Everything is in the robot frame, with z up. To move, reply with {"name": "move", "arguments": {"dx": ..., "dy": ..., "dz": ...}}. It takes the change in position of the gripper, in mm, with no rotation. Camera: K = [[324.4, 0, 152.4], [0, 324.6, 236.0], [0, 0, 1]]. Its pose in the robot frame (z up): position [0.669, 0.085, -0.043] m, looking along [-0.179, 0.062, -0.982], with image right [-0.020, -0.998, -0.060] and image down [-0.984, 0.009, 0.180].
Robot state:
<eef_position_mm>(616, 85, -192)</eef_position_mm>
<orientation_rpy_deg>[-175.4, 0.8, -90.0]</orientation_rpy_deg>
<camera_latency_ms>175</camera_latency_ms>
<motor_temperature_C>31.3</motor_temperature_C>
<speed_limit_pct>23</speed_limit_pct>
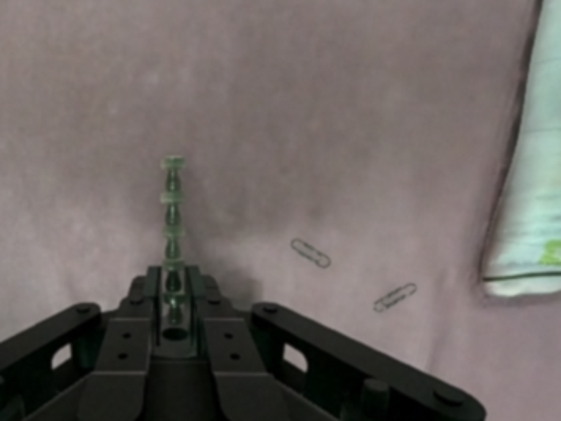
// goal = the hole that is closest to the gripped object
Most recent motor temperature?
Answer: 31.3 C
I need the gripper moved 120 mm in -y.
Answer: {"name": "move", "arguments": {"dx": 0, "dy": -120, "dz": 0}}
